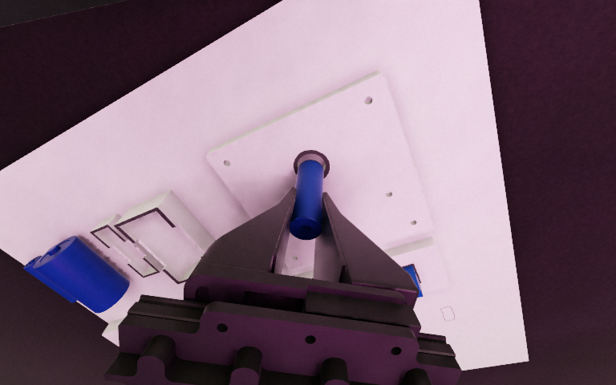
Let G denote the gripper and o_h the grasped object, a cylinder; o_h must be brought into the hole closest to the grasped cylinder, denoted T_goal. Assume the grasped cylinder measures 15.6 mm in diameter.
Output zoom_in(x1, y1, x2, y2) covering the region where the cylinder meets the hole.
zoom_in(250, 120, 360, 230)
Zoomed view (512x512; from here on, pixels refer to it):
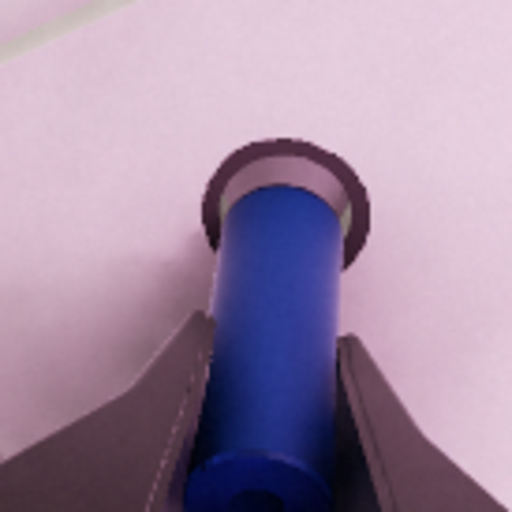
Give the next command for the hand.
Tilt the cylinder's rear end 4° towards the camera, pivoting on its leading end. Move the cylinder 1.8 mm towards the camera. Then guide it straight in.
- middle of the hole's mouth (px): (284, 215)
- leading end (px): (282, 233)
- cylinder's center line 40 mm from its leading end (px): (262, 447)
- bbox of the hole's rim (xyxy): [218, 155, 351, 271]
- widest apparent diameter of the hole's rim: 133 px
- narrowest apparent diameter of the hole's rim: 115 px
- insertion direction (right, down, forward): [0.06, -0.56, 0.82]
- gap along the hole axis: 1.7 mm
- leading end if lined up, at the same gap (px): (284, 221)
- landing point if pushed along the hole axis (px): (282, 226)
